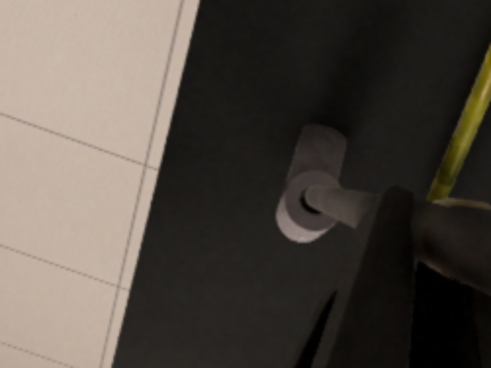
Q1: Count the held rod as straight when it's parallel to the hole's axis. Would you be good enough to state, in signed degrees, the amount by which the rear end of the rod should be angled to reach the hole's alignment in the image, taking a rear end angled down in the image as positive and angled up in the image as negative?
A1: -10°

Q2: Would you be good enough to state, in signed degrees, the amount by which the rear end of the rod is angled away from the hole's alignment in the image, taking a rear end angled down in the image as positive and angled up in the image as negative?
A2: +10°
